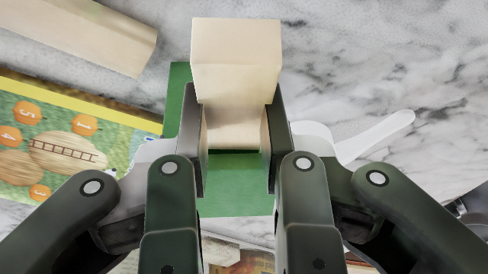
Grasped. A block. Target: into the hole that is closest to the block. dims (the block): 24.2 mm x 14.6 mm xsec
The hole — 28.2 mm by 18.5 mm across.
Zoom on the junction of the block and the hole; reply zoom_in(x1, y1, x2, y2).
zoom_in(110, 0, 360, 250)
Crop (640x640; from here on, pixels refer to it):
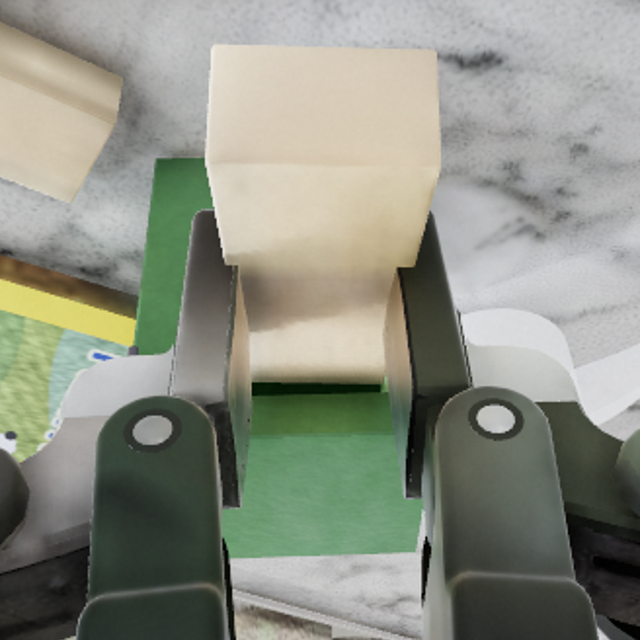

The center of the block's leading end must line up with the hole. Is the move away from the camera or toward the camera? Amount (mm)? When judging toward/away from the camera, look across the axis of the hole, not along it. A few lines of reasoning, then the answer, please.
Leading end at (316, 345), hole at (314, 352)
Gap along the axis ≈ 2.9 mm
Pushed straight in, it lands at (316, 354)
Its miss has a component of 2.1 px toward the camera
Scale that way ≈ 4.33 px/mm
Offset = 2.1 / 4.33 = 0.5 mm
Answer: 0.5 mm away

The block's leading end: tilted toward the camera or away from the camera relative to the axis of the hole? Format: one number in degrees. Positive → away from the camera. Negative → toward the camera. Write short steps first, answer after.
If it were straight, the block would be seen about 38° from end-on
It's seen about 20° from end-on
Its back end leans 38 - 20 = 18° toward the camera, so its leading end points away from the camera
Answer: 18

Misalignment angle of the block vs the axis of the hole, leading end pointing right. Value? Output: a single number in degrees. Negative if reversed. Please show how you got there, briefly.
Leading end at (316, 345)
50 mm back along its center line: (320, 215)
If it were straight, that would be at (313, 120)
The difference has a component of 5.8 px right
At about 7.47 px/mm, that's 5.8 / 7.47 = 0.8 mm
Its back end leans asin(0.8 / 50) = 1° that way, so its leading end points left
Answer: -1

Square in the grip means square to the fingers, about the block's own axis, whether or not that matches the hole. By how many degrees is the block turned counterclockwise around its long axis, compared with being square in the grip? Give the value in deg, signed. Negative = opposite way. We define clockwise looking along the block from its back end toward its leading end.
-2

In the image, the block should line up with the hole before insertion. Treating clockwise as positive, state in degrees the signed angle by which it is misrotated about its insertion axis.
+2°

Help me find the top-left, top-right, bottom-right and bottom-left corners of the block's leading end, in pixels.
(250, 306), (382, 308), (383, 384), (247, 383)

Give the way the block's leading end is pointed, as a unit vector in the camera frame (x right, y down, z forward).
[-0.04, 0.33, 0.94]
